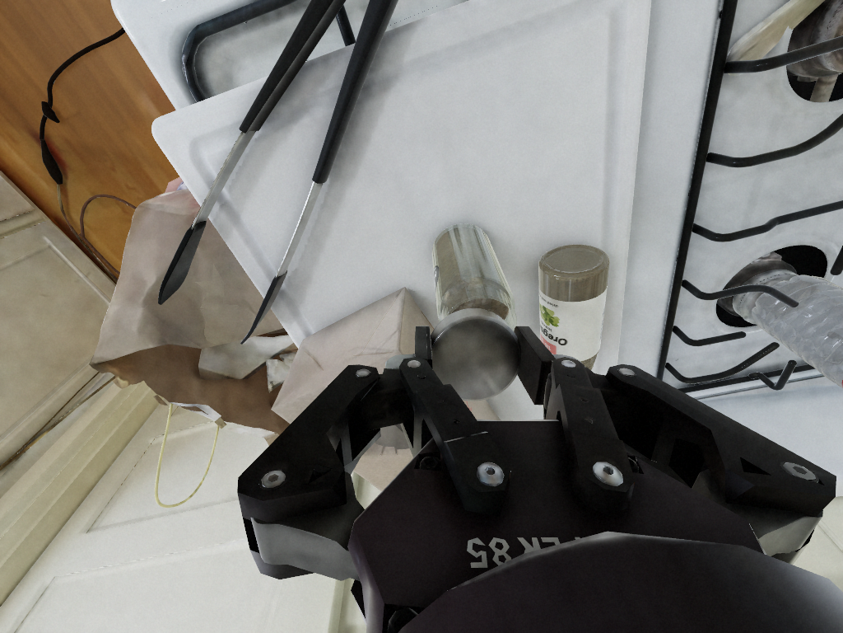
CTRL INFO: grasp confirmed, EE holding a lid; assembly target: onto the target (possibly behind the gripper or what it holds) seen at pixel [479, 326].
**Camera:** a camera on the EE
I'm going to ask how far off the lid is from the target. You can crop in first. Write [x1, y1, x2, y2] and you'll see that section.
[380, 240, 560, 420]
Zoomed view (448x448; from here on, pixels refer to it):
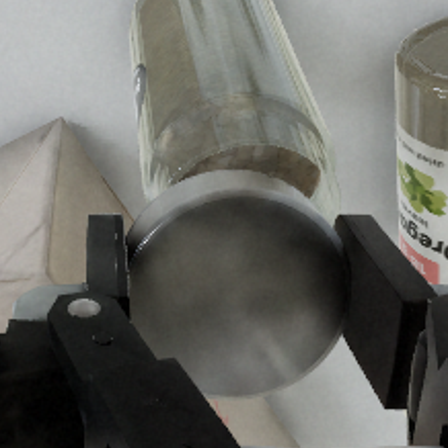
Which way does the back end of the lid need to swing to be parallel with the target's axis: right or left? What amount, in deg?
left, 6 degrees
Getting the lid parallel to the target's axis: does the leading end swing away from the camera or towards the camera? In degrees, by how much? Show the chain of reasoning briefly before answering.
Leading end at (226, 274)
10 mm back along its center line: (235, 293)
If it were straight, that would be at (233, 308)
The difference has a component of 12.0 px towards the camera
At about 3.68 px/mm, that's 12.0 / 3.68 = 3.3 mm
Its back end leans asin(3.3 / 10) = 19° that way, so its leading end points away from the camera
Final answer: towards, 19 degrees
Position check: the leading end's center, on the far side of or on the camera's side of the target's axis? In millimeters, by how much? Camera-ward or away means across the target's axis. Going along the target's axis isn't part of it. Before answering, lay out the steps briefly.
Leading end at (226, 274), target at (248, 214)
Gap along the axis ≈ 11.6 mm
Pushed straight on, it lands at (219, 237)
Its miss has a component of 16.4 px away from the camera
Scale that way ≈ 3.58 px/mm
Offset = 16.4 / 3.58 = 4.6 mm
Final answer: far side, 4.6 mm
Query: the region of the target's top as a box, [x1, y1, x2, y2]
[155, 137, 340, 281]
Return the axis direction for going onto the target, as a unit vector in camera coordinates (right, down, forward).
[-0.02, -0.60, 0.80]
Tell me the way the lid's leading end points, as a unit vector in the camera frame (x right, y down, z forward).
[-0.03, -0.29, 0.96]
